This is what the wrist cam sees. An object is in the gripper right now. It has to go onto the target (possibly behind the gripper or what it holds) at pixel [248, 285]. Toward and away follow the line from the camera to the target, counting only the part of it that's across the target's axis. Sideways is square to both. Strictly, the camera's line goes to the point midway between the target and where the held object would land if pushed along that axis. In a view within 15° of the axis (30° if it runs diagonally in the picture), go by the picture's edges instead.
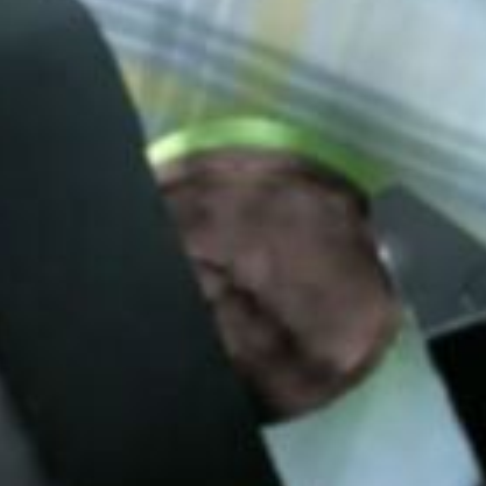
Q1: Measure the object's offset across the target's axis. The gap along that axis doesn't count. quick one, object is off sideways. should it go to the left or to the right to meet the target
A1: to the right
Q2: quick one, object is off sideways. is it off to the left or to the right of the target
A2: to the left
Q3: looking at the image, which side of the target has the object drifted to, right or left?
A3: left
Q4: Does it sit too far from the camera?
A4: No.
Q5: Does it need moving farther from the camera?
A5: Yes.
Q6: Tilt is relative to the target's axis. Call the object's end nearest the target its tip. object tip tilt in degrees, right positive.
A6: -11
